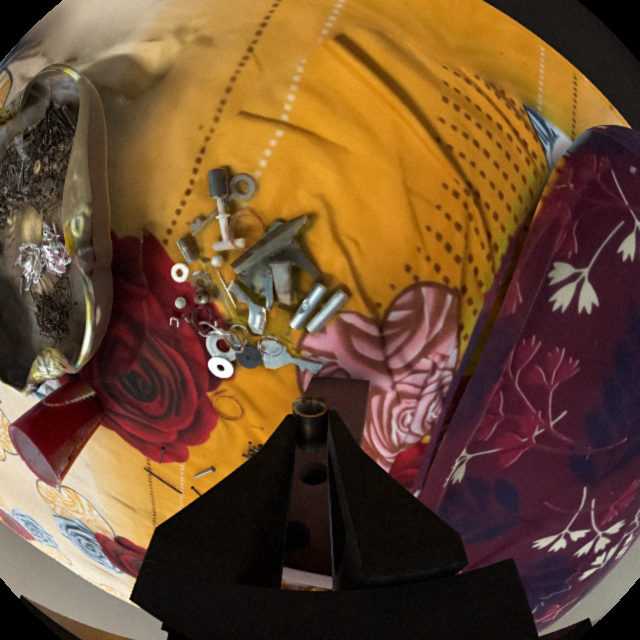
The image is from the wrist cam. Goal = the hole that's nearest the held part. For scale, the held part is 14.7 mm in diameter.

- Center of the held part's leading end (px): (311,440)
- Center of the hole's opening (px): (313,472)
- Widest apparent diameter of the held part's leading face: 34 px
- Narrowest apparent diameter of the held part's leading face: 24 px
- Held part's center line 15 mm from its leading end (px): (310,414)
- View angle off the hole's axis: 39.4°
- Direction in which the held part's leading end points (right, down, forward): [0.00, 0.93, 0.37]
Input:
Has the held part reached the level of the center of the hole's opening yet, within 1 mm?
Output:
No
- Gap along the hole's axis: 29.0 mm
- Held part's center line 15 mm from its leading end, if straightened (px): (310,414)
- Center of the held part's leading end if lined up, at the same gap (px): (311,432)
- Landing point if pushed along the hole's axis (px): (314,480)
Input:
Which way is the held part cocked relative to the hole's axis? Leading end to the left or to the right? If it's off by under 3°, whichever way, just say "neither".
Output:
neither
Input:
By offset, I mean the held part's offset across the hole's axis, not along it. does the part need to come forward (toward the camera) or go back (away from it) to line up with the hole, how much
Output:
back, 4.8 mm
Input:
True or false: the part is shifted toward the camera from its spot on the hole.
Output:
True
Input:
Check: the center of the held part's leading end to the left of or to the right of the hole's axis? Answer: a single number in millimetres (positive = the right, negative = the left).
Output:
0.0
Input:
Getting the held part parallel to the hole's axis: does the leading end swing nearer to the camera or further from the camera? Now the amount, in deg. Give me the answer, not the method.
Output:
Nearer, 1.9°
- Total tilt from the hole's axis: 2.2°
